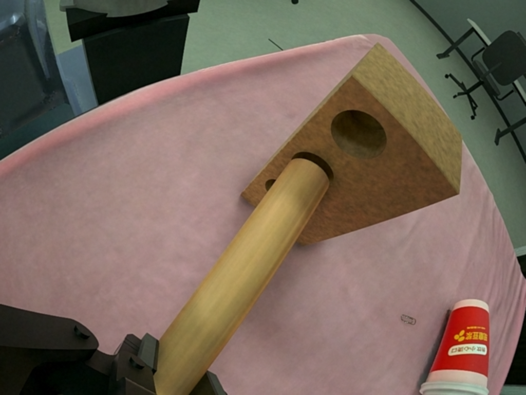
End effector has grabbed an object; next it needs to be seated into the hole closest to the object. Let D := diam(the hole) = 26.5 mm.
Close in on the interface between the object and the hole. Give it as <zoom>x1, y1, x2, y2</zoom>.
<zoom>160, 110, 400, 350</zoom>
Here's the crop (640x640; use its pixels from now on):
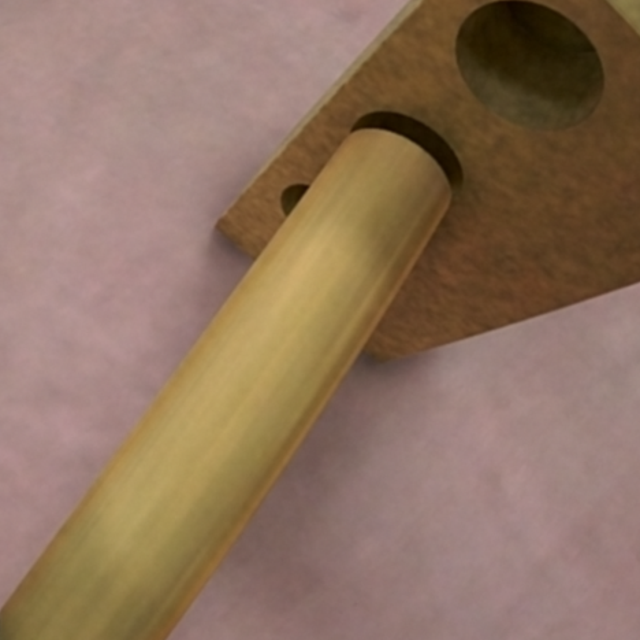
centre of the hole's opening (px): [405, 161]
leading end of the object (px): [397, 171]
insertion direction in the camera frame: [0.53, -0.71, 0.46]
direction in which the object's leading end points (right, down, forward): [0.55, -0.74, 0.38]
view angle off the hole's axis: 51.7°
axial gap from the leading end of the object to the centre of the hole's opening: 3.2 mm
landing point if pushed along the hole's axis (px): [404, 161]
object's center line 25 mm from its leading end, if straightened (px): [339, 259]
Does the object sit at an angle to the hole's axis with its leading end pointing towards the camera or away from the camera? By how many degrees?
4.8° towards
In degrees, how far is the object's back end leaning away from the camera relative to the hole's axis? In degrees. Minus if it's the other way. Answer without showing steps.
4.8
